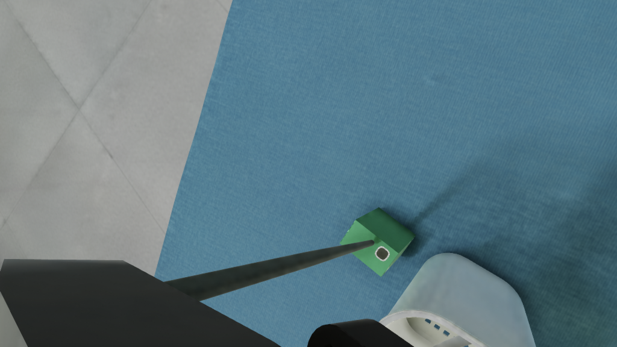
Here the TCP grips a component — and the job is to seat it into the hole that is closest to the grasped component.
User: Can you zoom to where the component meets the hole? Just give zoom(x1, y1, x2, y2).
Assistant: zoom(320, 170, 420, 270)
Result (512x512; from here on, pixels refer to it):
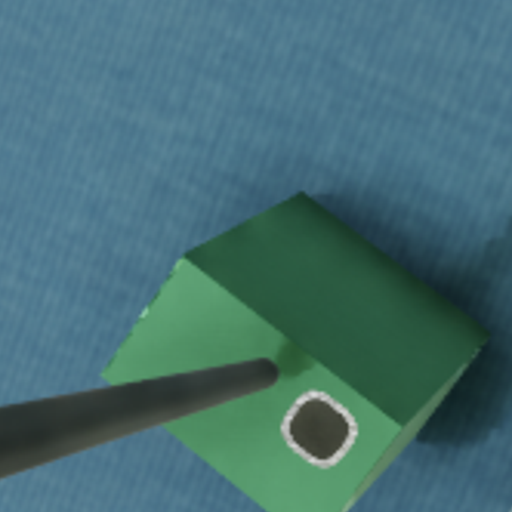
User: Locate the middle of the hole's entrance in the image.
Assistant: (319, 429)
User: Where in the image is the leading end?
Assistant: (267, 372)
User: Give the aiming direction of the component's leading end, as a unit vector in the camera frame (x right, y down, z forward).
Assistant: [0.47, 0.06, 0.88]
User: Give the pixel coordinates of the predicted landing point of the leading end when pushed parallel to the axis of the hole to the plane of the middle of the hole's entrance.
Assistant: (279, 363)
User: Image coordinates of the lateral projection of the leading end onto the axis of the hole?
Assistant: (307, 439)
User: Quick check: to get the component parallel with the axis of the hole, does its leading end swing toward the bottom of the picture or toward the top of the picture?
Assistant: Up
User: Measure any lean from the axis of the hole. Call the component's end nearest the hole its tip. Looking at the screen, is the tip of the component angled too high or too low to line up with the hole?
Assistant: Too low
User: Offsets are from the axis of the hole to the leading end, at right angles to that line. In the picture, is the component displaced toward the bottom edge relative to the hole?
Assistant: No
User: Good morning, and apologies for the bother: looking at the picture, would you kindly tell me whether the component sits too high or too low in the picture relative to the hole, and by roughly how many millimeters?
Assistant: Too high, by 7.1 mm
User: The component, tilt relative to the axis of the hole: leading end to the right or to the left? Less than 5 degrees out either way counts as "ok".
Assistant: ok
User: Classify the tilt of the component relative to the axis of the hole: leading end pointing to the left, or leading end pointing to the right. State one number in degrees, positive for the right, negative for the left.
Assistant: 3
